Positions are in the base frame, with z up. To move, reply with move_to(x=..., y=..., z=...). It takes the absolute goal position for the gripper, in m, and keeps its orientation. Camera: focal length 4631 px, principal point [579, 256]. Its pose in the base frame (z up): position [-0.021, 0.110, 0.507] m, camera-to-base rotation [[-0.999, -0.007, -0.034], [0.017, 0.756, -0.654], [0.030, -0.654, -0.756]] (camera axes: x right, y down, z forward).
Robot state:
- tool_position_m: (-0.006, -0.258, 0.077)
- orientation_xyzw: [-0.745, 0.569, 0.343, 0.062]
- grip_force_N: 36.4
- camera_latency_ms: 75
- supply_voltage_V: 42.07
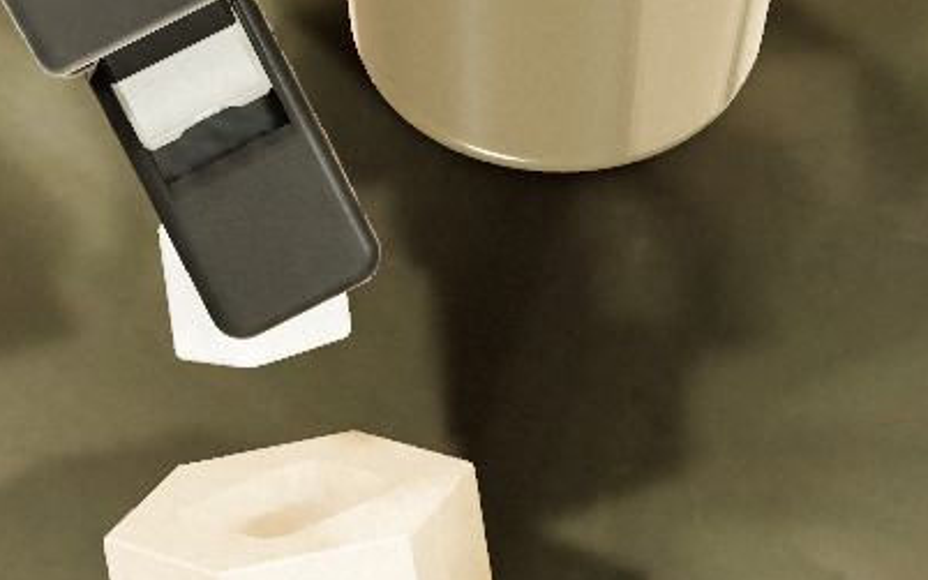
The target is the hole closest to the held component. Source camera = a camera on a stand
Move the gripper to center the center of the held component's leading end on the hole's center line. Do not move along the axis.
move_to(x=-0.006, y=-0.258, z=0.077)
